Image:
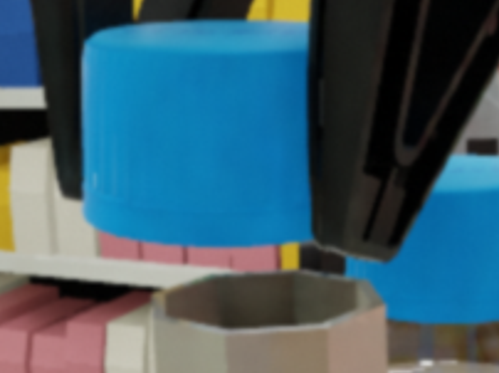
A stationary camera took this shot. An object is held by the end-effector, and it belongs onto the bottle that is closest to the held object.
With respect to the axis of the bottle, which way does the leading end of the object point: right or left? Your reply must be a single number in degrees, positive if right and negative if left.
-3
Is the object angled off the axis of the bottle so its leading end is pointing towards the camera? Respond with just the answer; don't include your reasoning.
no
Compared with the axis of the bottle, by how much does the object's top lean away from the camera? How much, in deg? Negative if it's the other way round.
-3
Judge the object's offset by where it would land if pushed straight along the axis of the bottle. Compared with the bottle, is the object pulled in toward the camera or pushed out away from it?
Pushed out
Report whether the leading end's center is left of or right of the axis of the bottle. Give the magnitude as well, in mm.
4 mm left
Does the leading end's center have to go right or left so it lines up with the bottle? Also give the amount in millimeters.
4 mm right
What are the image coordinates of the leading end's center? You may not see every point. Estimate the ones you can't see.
(223, 209)
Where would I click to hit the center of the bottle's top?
(264, 298)
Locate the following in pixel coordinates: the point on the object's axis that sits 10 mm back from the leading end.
(223, 120)
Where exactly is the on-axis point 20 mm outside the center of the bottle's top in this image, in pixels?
(256, 110)
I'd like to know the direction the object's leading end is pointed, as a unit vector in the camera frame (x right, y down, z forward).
[0.02, 0.96, 0.27]
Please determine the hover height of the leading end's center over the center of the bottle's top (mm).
8
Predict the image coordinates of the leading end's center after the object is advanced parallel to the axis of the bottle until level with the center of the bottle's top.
(227, 281)
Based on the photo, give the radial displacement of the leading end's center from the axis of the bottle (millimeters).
9
